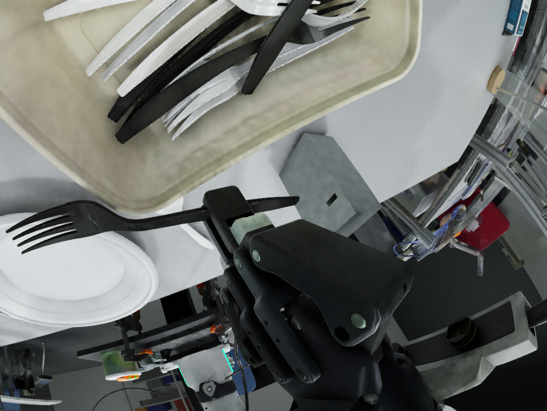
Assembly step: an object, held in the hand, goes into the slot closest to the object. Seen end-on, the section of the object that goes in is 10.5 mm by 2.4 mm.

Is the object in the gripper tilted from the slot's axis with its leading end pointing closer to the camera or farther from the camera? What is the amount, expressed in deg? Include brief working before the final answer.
Leading end at (298, 200)
50 mm back along its center line: (232, 210)
If it were straight, that would be at (231, 207)
The difference has a component of 0.1 px closer to the camera
At about 0.66 px/mm, that's 0.1 / 0.66 = 0.2 mm
Its back end leans asin(0.2 / 50) = 0° that way
Final answer: 0°
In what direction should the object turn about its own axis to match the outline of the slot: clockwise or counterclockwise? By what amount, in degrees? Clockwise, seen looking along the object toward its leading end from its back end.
6° clockwise
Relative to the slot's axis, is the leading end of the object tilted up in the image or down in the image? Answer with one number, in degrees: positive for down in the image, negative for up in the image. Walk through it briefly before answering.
Leading end at (298, 200)
50 mm back along its center line: (232, 210)
If it were straight, that would be at (231, 207)
The difference has a component of 3.2 px down in the image
At about 1.7 px/mm, that's 3.2 / 1.7 = 1.9 mm
Its back end leans asin(1.9 / 50) = 2° that way, so its leading end points up in the image
Final answer: -2
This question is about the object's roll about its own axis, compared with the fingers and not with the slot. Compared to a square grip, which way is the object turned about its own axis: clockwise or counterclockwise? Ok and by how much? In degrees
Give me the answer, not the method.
3° counterclockwise
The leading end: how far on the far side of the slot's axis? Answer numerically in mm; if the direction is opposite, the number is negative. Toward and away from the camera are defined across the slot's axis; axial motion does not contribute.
3.3
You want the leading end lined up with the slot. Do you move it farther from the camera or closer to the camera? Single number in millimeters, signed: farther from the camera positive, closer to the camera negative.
-3.3
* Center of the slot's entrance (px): (331, 200)
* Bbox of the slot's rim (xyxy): [326, 192, 337, 207]
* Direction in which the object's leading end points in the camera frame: [0.83, -0.14, 0.54]
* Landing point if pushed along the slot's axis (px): (328, 196)
